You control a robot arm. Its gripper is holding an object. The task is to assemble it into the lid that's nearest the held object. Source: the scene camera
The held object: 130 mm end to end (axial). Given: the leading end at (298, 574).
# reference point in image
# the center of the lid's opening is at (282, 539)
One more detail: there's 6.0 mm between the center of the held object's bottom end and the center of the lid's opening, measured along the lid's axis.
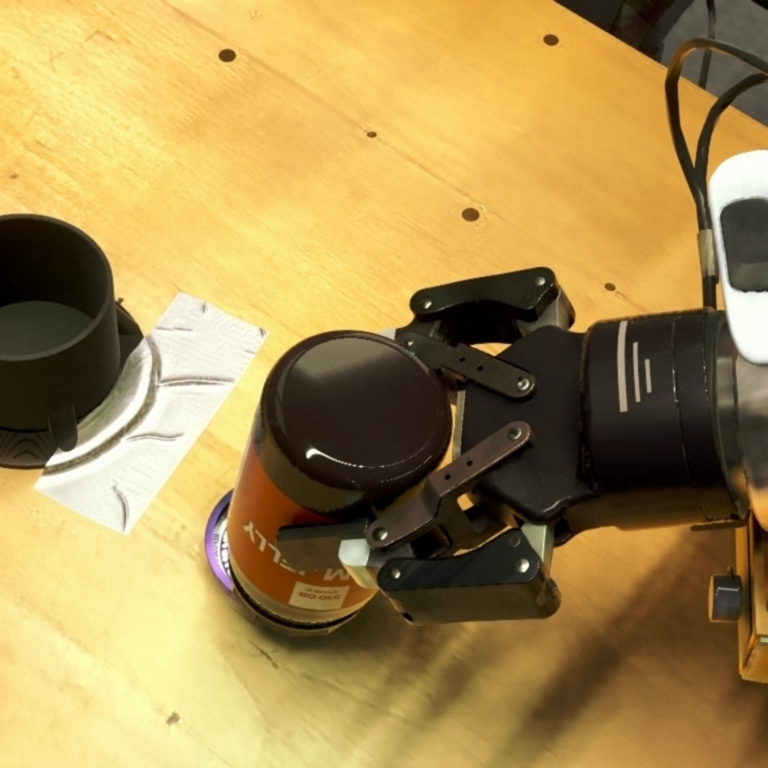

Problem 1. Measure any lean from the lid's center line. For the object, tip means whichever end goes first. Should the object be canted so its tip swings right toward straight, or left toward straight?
Right
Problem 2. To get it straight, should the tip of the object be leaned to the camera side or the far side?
Lean it 2° to the far side.
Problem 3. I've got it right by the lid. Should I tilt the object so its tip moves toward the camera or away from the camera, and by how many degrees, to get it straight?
Tip away from the camera, 2°
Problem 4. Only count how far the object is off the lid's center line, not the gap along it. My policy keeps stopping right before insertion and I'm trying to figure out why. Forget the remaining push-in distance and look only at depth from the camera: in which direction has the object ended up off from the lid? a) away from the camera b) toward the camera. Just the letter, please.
b
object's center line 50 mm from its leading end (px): (321, 513)
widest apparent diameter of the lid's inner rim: 139 px
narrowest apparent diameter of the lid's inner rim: 121 px
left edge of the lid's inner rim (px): (212, 535)
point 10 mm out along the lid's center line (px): (283, 528)
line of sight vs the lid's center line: 29°
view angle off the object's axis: 31°
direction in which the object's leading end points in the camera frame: [-0.22, 0.57, 0.80]
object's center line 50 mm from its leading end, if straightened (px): (303, 514)
